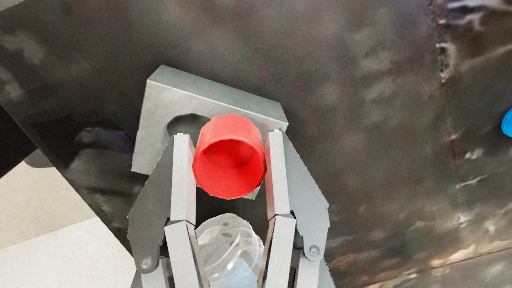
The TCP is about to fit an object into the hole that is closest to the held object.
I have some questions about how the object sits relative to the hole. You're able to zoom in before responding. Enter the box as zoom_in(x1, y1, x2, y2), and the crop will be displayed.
zoom_in(130, 10, 360, 240)
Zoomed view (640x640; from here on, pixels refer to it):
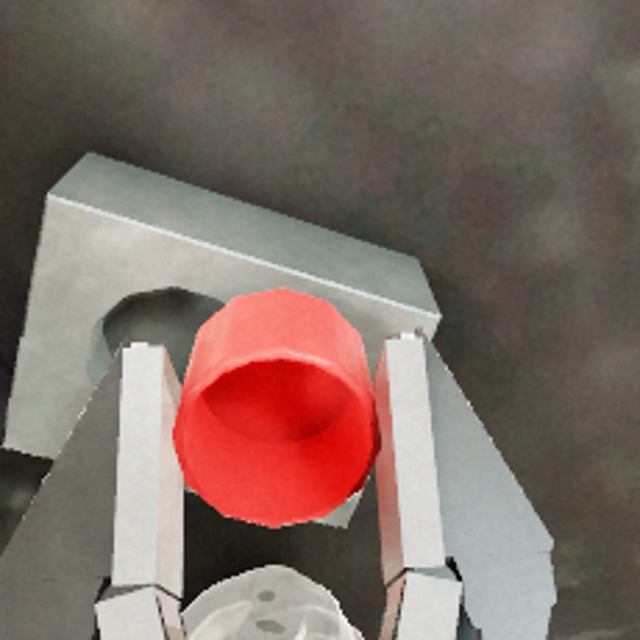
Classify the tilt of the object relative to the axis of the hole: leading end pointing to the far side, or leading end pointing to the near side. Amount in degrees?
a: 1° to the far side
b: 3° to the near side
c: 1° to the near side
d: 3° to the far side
d
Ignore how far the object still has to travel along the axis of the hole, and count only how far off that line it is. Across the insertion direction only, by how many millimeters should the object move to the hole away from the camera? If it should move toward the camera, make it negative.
+7.2 mm
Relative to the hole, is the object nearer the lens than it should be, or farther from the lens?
Nearer
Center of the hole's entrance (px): (175, 368)
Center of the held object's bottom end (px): (279, 370)
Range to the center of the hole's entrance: 16.7 cm
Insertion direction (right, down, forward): [-0.07, -0.48, 0.87]
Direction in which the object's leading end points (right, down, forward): [-0.08, -0.43, 0.90]
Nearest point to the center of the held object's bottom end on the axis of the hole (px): (171, 385)
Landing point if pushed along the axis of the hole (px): (279, 354)
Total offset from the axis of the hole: 22.1 mm
